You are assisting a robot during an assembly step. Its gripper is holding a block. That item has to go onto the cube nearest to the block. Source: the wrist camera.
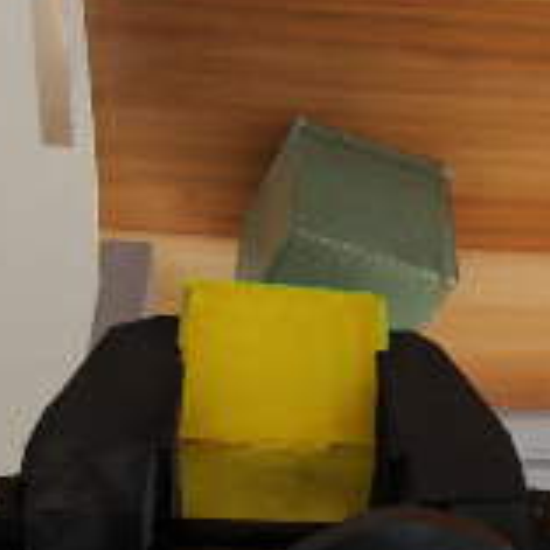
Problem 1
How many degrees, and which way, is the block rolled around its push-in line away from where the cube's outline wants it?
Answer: 16° counterclockwise.

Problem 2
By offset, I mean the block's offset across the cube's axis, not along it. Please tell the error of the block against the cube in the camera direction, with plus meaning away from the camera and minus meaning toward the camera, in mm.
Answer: -16.4 mm

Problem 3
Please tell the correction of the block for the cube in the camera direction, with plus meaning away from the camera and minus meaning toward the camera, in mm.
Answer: +16.4 mm

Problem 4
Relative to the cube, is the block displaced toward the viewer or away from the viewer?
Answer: Toward the viewer

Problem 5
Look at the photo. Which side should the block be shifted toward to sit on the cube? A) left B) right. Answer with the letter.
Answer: B

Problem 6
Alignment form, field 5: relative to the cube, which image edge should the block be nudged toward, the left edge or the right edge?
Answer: Right edge

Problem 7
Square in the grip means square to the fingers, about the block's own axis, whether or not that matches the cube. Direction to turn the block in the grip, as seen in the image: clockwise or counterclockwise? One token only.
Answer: counterclockwise

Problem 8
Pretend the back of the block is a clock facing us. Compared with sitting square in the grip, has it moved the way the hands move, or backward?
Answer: It has moved the way the hands move, 5°.
